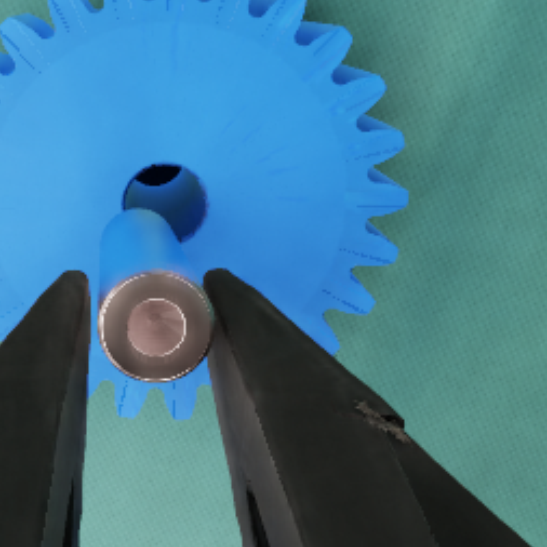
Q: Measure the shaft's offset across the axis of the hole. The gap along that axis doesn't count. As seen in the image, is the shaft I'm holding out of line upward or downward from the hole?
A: downward

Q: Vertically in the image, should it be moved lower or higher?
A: Higher

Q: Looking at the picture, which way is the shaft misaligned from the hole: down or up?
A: Down

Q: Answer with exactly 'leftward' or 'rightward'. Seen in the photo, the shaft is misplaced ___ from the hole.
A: leftward

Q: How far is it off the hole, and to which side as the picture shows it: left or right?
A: 5 mm to the left

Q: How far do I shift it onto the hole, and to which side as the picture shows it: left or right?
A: 5 mm to the right

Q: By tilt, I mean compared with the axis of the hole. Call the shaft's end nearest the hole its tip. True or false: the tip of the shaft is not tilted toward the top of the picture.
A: True
